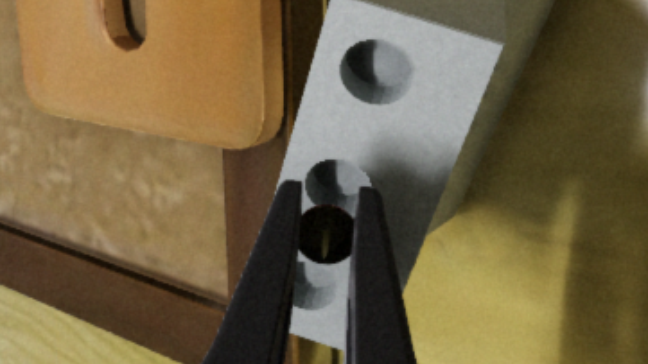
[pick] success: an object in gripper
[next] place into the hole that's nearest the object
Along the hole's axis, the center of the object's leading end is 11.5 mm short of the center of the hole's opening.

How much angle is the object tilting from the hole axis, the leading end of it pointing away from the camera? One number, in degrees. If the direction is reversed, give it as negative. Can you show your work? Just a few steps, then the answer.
Leading end at (326, 228)
10 mm back along its center line: (324, 255)
If it were straight, that would be at (316, 267)
The difference has a component of 12.3 px nearer to the camera
At about 4.74 px/mm, that's 12.3 / 4.74 = 2.6 mm
Its back end leans asin(2.6 / 10) = 15° that way, so its leading end points further from the camera
So: 15
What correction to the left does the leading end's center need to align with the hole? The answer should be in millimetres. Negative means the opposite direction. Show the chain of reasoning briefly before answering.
Leading end at (326, 228), hole at (338, 187)
Gap along the axis ≈ 11.5 mm
Pushed straight in, it lands at (337, 189)
Its miss has a component of 0.0 px to the left
Scale that way ≈ 5.47 px/mm
Offset = 0.0 / 5.47 = 0.0 mm
So: 0.0
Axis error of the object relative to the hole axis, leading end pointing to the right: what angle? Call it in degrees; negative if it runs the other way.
-4
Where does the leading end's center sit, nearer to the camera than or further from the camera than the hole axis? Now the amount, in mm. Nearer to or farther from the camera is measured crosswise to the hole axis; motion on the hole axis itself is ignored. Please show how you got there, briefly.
Leading end at (326, 228), hole at (338, 187)
Gap along the axis ≈ 11.5 mm
Pushed straight in, it lands at (337, 189)
Its miss has a component of 1.5 px further from the camera
Scale that way ≈ 4.39 px/mm
Offset = 1.5 / 4.39 = 0.3 mm
So: Further, 0.3 mm
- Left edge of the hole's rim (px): (305, 178)
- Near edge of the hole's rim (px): (345, 160)
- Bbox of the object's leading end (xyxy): [297, 201, 356, 255]
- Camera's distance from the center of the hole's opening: 15.7 cm
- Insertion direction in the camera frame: [0.20, -0.45, 0.87]
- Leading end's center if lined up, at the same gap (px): (327, 227)
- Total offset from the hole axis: 0.3 mm
